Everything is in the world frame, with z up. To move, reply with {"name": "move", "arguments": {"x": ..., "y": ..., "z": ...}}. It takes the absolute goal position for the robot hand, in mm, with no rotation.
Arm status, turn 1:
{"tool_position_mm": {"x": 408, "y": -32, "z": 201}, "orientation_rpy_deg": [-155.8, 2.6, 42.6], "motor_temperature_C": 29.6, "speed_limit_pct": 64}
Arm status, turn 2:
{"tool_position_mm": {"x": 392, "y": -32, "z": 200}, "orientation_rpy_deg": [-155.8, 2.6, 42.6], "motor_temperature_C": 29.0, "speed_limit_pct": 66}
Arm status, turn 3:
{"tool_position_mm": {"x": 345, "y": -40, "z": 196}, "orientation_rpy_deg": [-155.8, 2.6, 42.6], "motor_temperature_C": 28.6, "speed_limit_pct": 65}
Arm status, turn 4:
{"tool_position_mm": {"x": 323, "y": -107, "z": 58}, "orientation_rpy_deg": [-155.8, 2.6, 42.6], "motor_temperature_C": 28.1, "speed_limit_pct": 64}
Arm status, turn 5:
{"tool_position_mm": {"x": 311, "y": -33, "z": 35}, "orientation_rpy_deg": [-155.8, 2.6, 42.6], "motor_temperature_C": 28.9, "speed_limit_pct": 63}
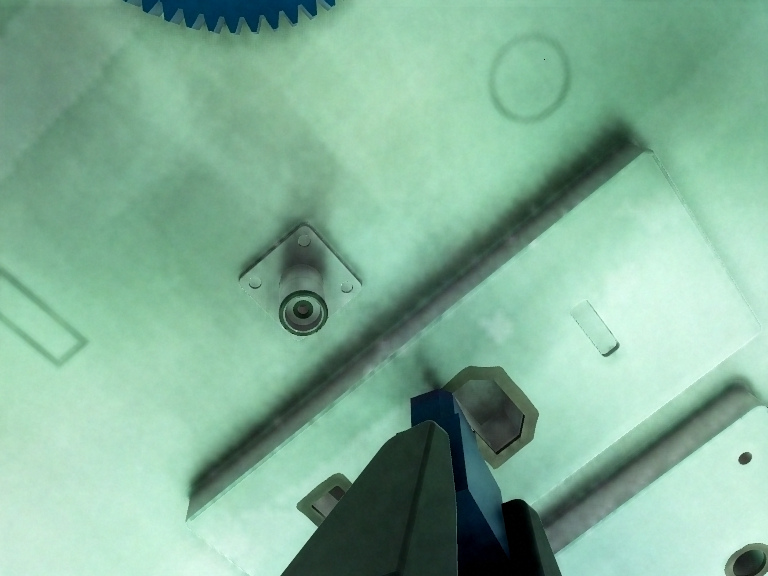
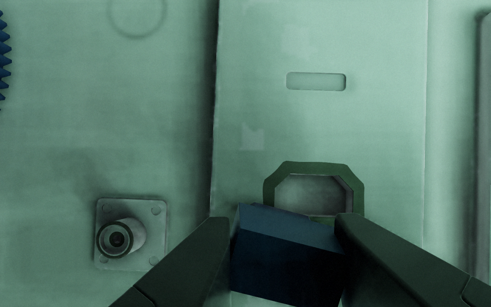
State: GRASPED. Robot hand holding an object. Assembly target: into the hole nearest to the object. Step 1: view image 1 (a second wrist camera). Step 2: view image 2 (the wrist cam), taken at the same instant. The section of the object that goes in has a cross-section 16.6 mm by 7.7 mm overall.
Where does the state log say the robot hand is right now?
{"x": 311, "y": -33, "z": 35}
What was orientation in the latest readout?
[-155.8, 2.6, 42.6]
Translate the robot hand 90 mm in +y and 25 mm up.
{"name": "move", "arguments": {"x": 311, "y": 57, "z": 60}}
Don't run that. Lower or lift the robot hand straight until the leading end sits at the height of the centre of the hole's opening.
{"name": "move", "arguments": {"x": 311, "y": -33, "z": 29}}
